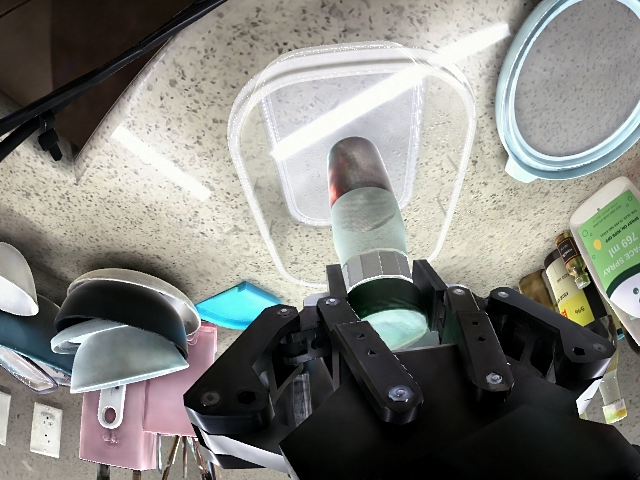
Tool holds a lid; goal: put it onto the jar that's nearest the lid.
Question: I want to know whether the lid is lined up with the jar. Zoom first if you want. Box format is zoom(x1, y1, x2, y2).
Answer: zoom(320, 240, 480, 400)
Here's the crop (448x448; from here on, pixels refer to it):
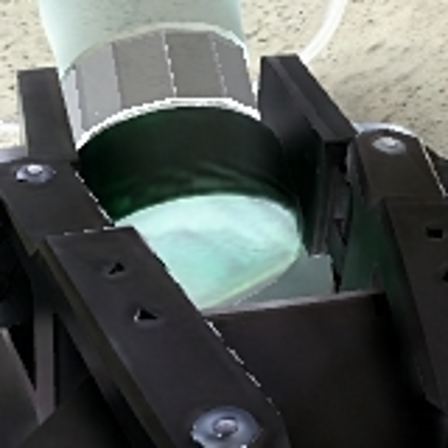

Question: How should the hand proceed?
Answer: Swing the lid's back end 12 degrees farther from the camera, pivoting on its leading end. Shift the lid 3.0 mm farther from the camera. Then push it straight on.

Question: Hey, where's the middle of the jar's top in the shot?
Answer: [168, 145]

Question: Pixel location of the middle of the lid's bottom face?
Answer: [172, 181]

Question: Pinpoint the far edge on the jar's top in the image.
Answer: [175, 182]

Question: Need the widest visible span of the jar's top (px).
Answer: 193 px

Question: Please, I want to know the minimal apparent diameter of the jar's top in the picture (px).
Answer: 83 px

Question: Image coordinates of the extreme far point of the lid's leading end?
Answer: [183, 241]

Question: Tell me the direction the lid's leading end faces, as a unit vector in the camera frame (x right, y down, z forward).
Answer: [-0.04, -0.67, 0.74]

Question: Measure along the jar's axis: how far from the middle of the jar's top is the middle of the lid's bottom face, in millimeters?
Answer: 8.5 mm

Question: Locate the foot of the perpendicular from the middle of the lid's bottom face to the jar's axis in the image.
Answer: [176, 186]

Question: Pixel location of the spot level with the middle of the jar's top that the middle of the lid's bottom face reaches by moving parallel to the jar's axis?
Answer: [164, 139]

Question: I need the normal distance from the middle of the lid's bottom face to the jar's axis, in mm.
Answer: 3.0 mm
